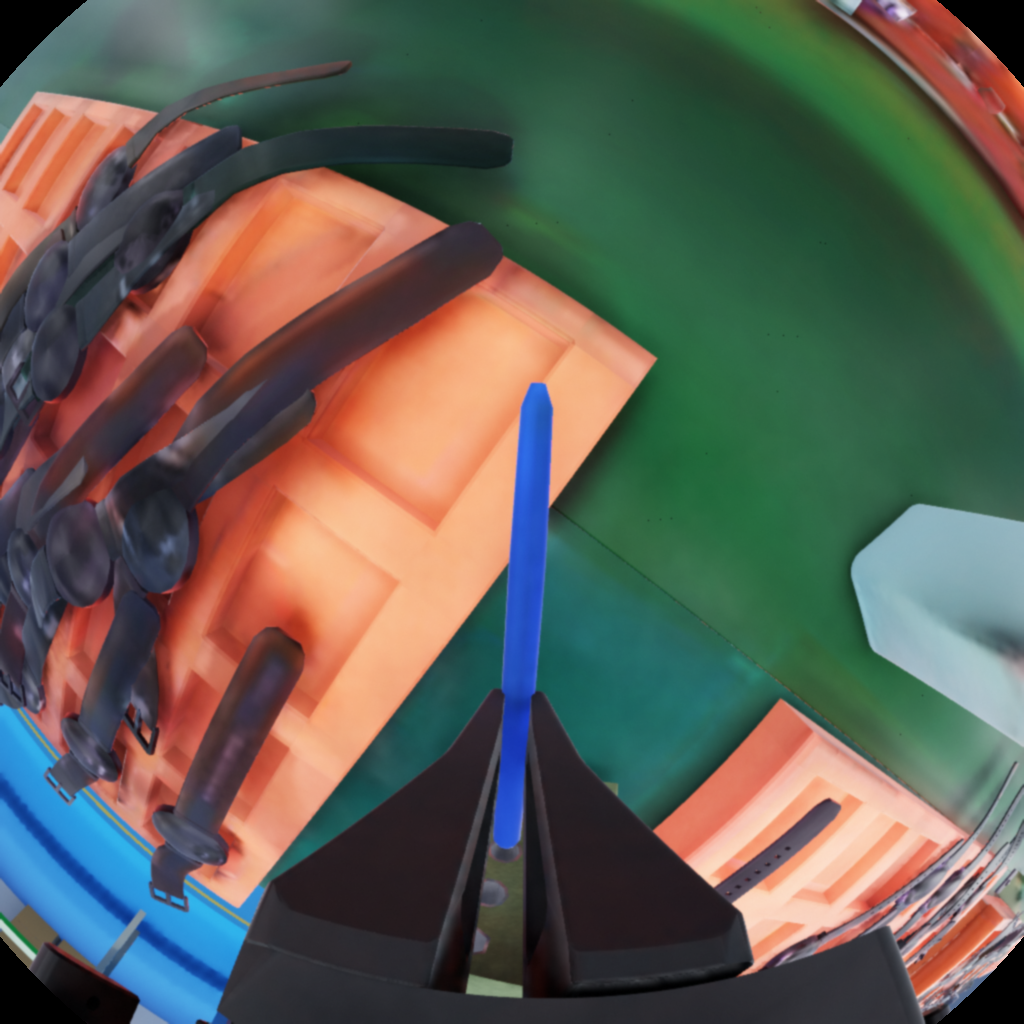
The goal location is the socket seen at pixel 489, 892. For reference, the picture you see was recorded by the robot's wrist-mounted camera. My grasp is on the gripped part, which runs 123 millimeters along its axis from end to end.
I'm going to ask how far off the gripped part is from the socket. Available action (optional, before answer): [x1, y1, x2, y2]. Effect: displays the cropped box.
[380, 780, 570, 970]
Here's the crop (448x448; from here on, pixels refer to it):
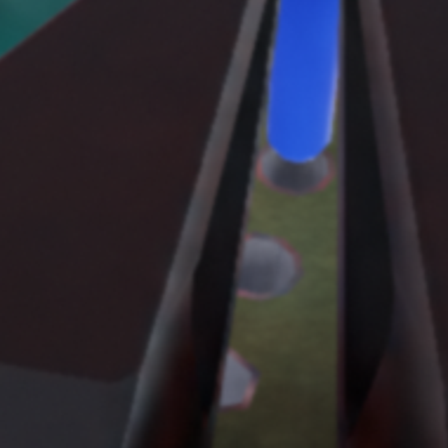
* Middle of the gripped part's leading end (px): (297, 146)
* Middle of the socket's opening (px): (257, 265)
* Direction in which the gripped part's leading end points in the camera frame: [-0.06, 0.99, 0.15]
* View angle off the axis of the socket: 35 degrees
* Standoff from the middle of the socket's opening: 15.2 mm
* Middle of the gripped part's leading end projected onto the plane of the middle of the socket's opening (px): (289, 216)

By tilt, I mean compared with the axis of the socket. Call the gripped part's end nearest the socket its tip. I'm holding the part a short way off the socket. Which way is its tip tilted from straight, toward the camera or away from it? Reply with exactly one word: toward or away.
away

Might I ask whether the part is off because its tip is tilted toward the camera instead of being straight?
No

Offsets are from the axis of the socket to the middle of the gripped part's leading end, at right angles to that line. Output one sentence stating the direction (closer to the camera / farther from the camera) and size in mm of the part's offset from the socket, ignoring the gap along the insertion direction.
The part is 9.2 mm farther from the camera.
